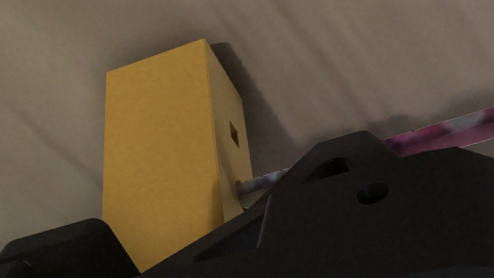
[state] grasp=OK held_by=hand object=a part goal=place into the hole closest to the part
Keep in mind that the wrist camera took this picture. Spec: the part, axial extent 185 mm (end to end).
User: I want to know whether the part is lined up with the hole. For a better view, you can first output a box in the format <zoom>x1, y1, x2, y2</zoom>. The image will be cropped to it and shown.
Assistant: <zoom>180, 120, 280, 220</zoom>
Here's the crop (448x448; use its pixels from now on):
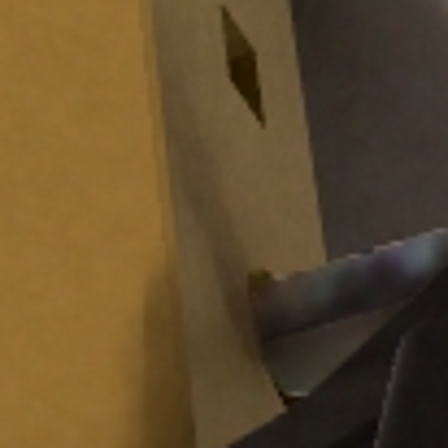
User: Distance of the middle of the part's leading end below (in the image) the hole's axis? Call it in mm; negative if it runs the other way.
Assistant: 0.0
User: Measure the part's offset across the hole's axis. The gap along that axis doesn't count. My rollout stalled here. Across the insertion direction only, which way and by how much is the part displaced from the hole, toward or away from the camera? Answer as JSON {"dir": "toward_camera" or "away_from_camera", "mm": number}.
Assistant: {"dir": "toward_camera", "mm": 4.7}
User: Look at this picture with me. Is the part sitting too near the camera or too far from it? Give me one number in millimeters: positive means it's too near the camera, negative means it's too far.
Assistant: +4.7 mm
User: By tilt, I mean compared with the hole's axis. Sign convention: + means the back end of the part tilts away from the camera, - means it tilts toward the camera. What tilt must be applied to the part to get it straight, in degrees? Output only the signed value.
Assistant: +6
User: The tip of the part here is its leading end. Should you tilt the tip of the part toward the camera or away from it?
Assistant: toward
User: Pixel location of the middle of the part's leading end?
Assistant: [274, 340]
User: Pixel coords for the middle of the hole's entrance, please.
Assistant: [278, 339]
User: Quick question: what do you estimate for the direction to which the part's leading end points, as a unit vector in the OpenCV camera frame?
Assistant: [-0.90, 0.29, 0.32]
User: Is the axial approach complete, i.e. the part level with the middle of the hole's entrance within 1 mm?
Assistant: Yes
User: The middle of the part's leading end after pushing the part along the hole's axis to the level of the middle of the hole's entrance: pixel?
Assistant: [258, 345]
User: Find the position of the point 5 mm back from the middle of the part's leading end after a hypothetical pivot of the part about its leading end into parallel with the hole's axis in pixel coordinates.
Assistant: [354, 318]
